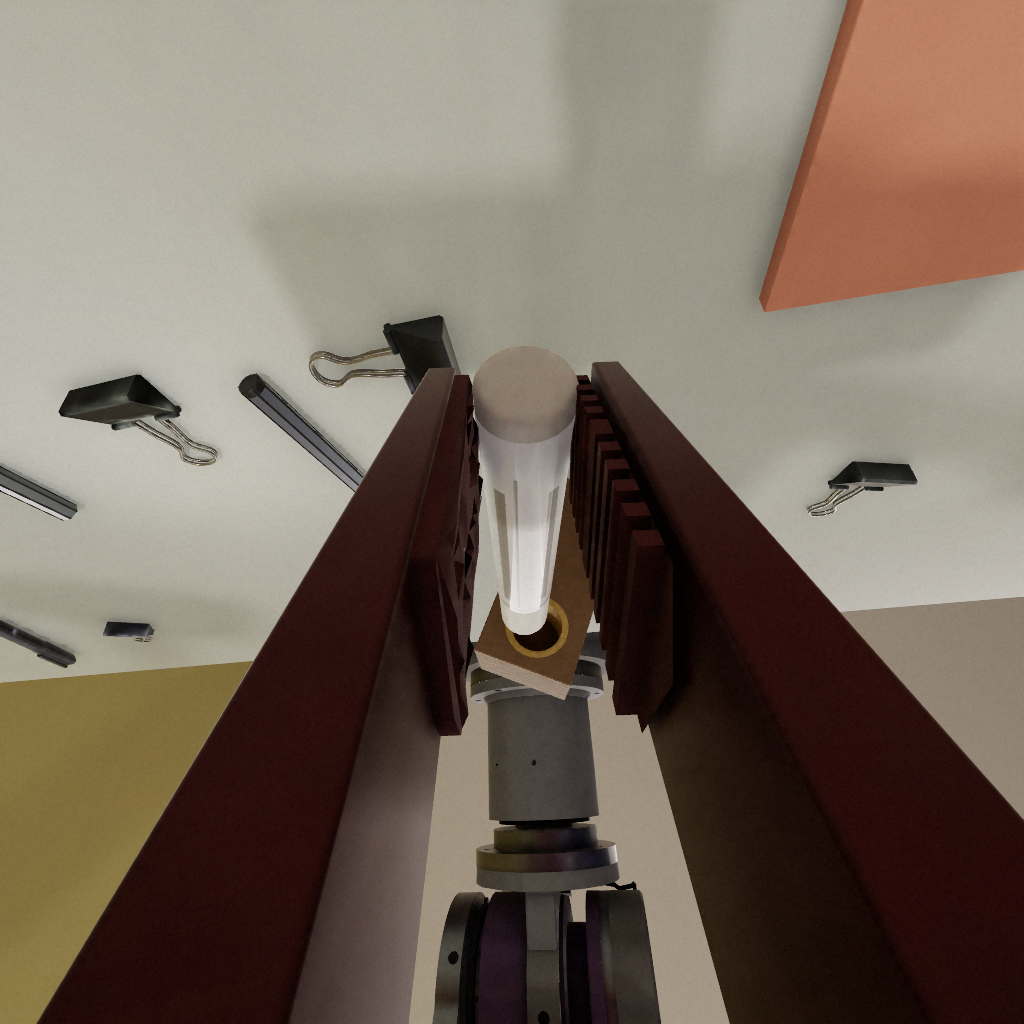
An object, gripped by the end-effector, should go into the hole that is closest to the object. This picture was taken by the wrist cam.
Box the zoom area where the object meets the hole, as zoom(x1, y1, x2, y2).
zoom(450, 520, 620, 690)
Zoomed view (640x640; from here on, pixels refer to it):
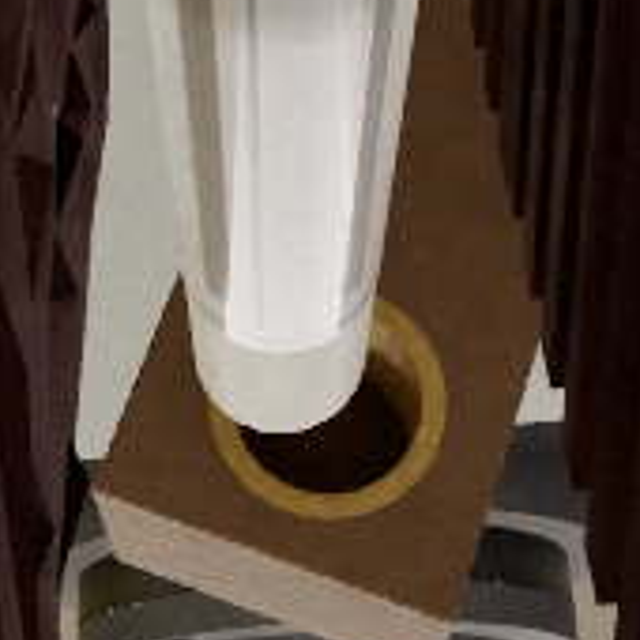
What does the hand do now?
Shift the object 4 mm to the right and 3 mm further from the camera. Then push it straight in.
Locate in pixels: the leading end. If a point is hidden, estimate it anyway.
[280, 350]
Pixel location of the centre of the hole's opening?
[327, 398]
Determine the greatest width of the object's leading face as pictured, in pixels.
171
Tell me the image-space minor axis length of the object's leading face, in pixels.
166
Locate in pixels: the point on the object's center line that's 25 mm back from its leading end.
[280, 250]
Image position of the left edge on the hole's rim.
[231, 393]
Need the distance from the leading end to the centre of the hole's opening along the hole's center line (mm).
23
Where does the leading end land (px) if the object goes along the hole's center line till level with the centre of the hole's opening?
[280, 423]
